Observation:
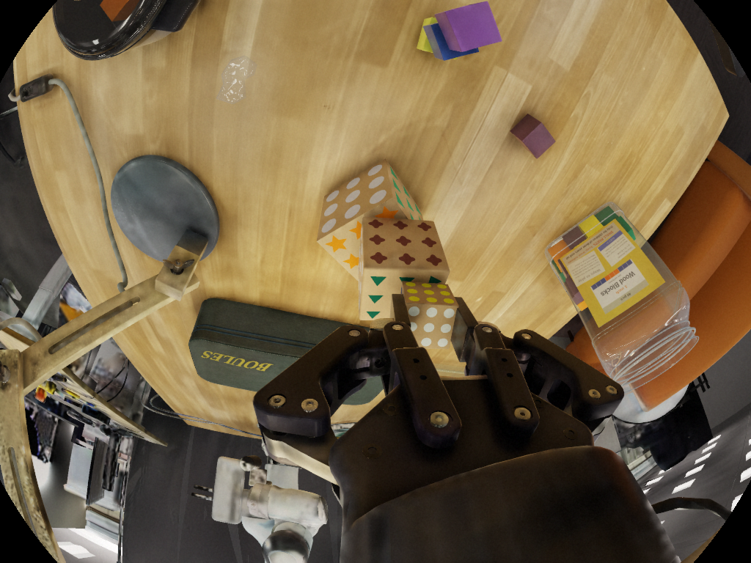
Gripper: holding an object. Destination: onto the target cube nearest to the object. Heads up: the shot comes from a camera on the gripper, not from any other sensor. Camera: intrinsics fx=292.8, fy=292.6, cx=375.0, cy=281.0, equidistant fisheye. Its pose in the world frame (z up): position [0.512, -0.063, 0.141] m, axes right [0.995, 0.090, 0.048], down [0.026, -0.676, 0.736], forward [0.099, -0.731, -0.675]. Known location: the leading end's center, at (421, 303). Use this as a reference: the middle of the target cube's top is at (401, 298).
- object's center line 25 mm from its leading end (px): (427, 323)
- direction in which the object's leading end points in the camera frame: [0.01, -0.39, 0.92]
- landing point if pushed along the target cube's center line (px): (420, 294)
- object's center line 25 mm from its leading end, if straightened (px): (428, 336)
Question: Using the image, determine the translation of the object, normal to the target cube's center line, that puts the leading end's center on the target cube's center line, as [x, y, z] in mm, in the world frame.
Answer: [-11.7, -5.0, 0.0]
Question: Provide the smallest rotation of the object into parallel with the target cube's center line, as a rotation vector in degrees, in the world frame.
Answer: [24, 5, 0]
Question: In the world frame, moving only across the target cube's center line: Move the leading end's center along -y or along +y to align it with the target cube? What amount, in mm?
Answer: -y, 5 mm
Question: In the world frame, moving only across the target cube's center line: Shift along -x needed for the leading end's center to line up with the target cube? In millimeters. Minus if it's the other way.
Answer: 12
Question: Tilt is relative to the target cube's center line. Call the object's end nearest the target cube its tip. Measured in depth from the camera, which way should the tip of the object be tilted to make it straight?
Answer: Toward the camera
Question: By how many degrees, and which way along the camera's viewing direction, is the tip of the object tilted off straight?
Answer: 24° away from the camera
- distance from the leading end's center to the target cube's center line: 13 mm
